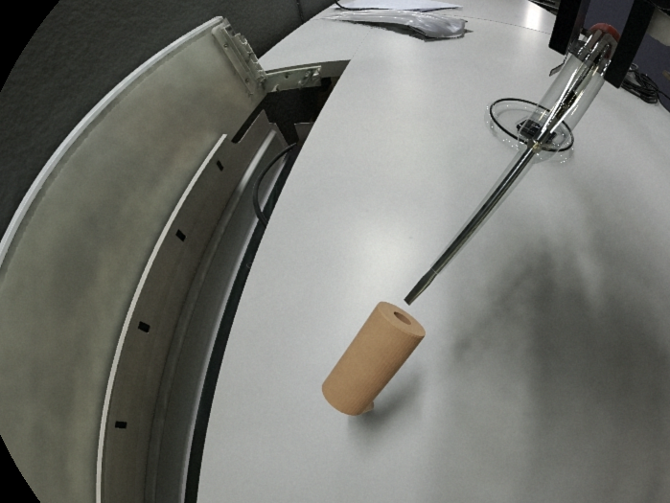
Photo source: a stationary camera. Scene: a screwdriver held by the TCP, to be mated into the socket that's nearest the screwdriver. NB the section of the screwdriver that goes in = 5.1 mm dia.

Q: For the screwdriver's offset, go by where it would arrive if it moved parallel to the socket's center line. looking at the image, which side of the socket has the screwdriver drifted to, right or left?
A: left

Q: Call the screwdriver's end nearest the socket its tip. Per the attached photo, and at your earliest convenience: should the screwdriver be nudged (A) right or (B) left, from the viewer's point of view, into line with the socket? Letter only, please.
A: A

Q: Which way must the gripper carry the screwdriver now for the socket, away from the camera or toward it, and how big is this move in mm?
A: Toward the camera, 8.5 mm.

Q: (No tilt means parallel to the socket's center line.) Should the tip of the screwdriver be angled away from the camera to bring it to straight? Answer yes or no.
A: no

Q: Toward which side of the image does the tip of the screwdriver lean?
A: Left

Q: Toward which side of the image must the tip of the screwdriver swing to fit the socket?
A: Right
